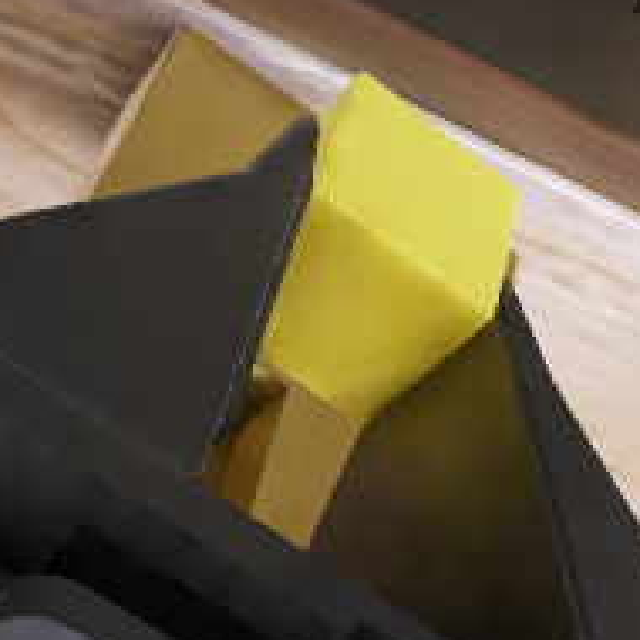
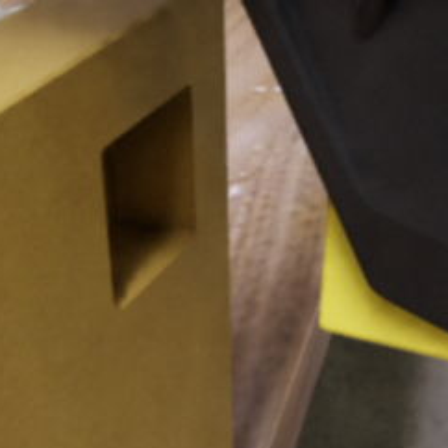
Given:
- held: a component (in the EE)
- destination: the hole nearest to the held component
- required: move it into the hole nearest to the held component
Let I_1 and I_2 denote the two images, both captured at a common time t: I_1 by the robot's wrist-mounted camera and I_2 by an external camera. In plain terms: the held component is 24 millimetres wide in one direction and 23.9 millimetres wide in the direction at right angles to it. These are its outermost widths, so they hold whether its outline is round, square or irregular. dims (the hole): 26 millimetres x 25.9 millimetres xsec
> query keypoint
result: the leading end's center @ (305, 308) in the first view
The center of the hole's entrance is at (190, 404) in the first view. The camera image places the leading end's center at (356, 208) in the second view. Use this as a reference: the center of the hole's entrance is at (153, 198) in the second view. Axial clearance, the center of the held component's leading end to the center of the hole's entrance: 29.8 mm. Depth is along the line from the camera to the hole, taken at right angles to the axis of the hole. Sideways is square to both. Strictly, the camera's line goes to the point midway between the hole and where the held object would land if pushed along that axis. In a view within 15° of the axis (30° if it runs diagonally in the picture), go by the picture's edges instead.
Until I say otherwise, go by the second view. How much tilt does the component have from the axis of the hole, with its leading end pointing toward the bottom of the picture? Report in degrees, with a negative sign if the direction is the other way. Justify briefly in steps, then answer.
Leading end at (356, 208)
10 mm back along its center line: (437, 222)
If it were straight, that would be at (437, 221)
The difference has a component of 0.8 px toward the bottom of the picture
At about 8.25 px/mm, that's 0.8 / 8.25 = 0.1 mm
Its rear end leans asin(0.1 / 10) = 1° that way, so its leading end points toward the top of the picture
Answer: -1
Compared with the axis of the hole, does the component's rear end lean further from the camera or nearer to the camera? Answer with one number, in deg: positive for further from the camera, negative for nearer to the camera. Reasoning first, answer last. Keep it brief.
Leading end at (356, 208)
10 mm back along its center line: (437, 222)
If it were straight, that would be at (437, 221)
The difference has a component of 0.1 px further from the camera
At about 1.91 px/mm, that's 0.1 / 1.91 = 0.1 mm
Its rear end leans asin(0.1 / 10) = 1° that way, so its leading end points nearer to the camera
Answer: 1
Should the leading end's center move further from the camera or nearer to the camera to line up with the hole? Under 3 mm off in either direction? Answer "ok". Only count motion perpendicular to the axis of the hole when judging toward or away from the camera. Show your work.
The second view: leading end at (356, 208), hole at (153, 198)
The first view: leading end at (305, 308), hole at (190, 404)
Let g be the gap along the axis, d the offset away from the second view's camera, and s the offset downward in the second view
s ≈ -3.2 mm
In the second view it looks 25.6 mm out along the axis: 0.89 g + 0.45 d + 0.01 s = 25.6
In the first view it looks 1.6 mm across the axis (down is positive): -0.98 d + 0.18 s = 1.6
Solving: g = 29.9 mm, d = -2.2 mm
Answer: ok
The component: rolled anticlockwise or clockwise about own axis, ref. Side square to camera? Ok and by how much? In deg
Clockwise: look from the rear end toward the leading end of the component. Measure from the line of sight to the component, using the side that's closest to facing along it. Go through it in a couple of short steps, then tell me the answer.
Across its leading end, its midline runs from (349, 290) to (363, 119)
Square to the camera, that would run from (336, 299) to (376, 115)
So it's rolled about 25° anticlockwise
Answer: 25° anticlockwise
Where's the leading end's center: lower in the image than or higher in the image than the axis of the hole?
Higher
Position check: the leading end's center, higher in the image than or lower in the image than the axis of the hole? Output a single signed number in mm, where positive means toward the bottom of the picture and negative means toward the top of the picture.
-3.2
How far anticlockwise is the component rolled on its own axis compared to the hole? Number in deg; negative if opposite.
-3
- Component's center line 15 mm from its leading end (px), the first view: (378, 235)
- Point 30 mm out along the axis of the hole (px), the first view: (310, 284)
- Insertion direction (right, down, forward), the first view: [-0.56, 0.52, 0.65]
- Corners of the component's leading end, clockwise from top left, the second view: (327, 152), (395, 90), (379, 254), (315, 331)
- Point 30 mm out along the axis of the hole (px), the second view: (357, 234)
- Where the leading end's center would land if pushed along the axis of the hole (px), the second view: (150, 175)
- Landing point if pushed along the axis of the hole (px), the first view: (185, 426)
